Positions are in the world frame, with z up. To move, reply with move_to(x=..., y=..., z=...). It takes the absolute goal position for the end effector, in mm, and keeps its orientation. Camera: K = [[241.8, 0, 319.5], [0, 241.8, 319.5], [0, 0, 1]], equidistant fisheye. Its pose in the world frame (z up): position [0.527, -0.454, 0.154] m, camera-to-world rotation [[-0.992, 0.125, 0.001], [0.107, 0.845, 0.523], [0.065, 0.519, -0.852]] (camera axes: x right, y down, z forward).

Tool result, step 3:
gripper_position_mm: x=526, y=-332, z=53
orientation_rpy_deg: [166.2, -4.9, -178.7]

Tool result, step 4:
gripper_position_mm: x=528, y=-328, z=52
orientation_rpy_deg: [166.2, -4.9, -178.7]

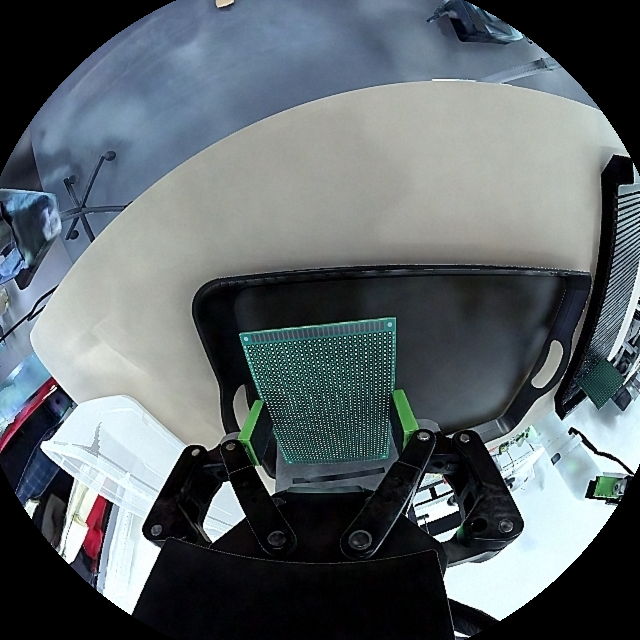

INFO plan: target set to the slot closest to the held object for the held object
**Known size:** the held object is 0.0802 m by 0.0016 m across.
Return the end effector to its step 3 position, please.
move_to(x=526, y=-332, z=53)
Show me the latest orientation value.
[166.2, -4.9, -178.7]
